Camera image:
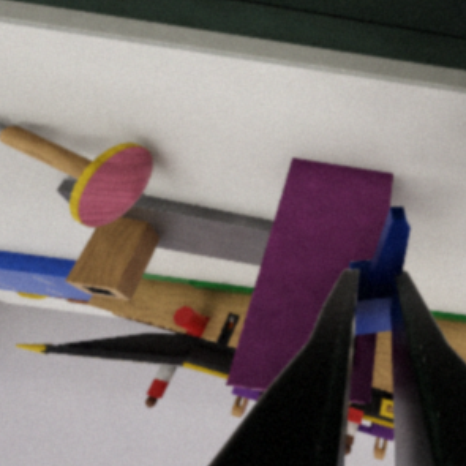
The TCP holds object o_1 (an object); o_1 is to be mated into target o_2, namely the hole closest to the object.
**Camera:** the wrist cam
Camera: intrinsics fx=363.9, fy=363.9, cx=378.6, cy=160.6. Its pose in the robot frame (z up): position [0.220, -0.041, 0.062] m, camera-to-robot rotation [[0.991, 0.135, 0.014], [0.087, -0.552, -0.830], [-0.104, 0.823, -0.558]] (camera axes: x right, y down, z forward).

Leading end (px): (372, 314)
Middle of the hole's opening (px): (338, 340)
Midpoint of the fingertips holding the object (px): (377, 259)
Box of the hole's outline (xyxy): [310, 315, 364, 366]
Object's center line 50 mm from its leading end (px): (378, 234)
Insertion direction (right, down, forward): [-0.12, 0.55, 0.83]
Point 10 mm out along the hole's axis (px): (339, 335)
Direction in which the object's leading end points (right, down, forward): [-0.04, 0.69, 0.73]
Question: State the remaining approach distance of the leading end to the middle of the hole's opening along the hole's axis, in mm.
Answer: Can't tell exactly when looking along the axis: probably 7 to 22 mm. A look from the side would settle it.
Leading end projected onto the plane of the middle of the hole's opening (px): (369, 320)
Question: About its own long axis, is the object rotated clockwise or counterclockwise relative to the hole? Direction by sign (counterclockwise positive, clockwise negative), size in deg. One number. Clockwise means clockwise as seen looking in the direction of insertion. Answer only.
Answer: 13
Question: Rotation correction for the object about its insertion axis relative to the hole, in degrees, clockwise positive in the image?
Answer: +13
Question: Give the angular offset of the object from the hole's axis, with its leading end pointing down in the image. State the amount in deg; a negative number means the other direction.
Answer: 10
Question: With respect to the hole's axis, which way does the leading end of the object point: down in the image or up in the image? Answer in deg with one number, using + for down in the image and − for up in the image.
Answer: 10
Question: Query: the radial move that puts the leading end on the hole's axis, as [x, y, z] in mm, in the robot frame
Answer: [-10.0, 0.3, 7.7]
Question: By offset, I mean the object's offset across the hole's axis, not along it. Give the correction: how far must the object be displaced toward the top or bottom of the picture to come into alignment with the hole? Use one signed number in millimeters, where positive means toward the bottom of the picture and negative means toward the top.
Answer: +6.6 mm
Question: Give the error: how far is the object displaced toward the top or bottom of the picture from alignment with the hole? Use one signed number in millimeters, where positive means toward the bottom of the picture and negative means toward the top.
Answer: -6.6 mm
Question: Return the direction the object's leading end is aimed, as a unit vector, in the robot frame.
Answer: [0.06, -0.98, 0.16]
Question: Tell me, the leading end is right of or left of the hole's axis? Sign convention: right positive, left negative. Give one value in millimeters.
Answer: 10.7
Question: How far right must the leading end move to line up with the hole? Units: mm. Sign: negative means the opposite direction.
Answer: -10.7
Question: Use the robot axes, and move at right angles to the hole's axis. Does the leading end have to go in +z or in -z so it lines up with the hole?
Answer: +z
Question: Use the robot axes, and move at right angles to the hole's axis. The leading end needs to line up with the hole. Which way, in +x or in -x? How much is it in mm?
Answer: -x, 10.0 mm
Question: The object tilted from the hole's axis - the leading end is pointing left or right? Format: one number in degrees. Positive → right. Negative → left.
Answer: 4
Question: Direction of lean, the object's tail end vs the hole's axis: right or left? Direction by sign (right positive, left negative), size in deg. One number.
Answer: -4
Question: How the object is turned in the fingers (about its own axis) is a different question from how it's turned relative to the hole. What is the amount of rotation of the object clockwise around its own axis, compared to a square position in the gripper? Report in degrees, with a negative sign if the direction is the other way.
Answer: -9
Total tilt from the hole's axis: 11°
